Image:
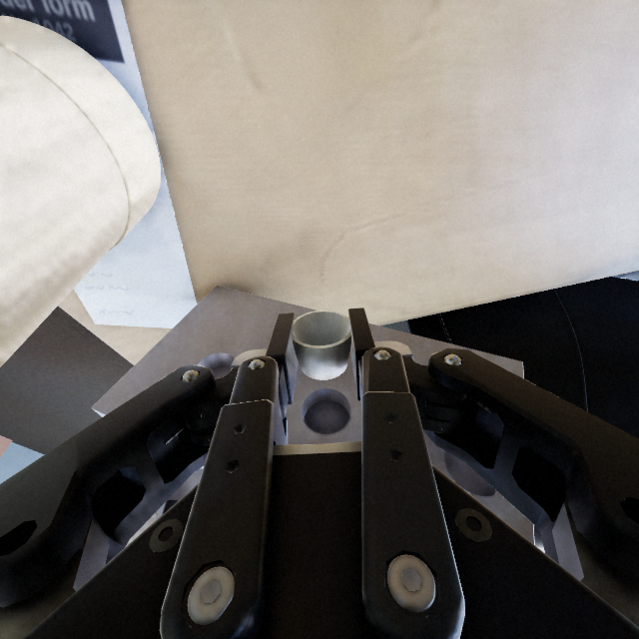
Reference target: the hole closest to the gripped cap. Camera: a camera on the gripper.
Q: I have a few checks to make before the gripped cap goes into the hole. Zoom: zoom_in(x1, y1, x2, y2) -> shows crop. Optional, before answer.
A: zoom_in(230, 300, 400, 470)
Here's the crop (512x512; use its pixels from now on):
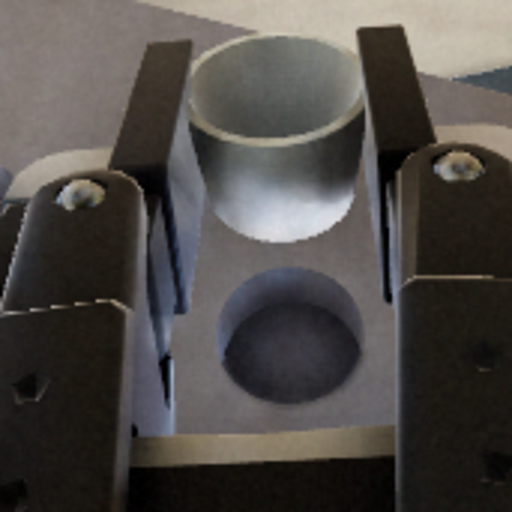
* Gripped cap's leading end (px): (282, 192)
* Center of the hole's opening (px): (289, 331)
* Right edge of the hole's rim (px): (363, 325)
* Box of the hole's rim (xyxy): [215, 267, 363, 404]
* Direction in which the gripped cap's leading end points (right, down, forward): [0.06, 0.82, 0.56]
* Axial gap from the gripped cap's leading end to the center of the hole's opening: 32 mm
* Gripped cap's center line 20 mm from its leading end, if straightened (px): (275, 103)
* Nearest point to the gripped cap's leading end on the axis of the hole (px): (281, 224)
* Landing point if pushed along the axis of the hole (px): (290, 301)
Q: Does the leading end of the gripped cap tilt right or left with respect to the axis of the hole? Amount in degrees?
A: 0 degrees
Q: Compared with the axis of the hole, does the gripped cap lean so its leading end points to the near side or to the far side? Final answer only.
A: Near side
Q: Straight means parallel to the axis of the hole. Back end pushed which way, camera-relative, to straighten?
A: Toward the camera.
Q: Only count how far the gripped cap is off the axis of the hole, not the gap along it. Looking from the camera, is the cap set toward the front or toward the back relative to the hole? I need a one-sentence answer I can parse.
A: It is set toward the back.
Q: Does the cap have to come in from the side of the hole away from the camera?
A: Yes
